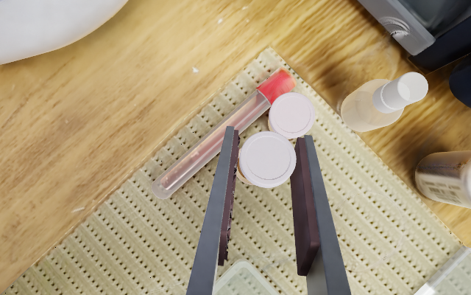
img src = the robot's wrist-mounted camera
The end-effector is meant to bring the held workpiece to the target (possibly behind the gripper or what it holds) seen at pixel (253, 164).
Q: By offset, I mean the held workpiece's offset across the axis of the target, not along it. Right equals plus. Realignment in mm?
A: -5 mm

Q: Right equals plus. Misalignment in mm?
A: 5 mm

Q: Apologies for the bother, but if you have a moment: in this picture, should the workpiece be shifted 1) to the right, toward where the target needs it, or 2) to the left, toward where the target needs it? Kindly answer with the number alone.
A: 2

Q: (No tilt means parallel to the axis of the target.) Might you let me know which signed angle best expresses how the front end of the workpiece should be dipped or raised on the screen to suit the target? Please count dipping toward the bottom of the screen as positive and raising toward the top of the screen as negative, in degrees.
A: -12.9°

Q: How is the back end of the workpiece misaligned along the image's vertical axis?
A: Tilted up

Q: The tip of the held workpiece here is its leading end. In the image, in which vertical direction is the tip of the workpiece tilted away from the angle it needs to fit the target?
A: Down

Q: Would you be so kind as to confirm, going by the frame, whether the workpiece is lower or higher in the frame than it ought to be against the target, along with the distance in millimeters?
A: Higher, 1 mm
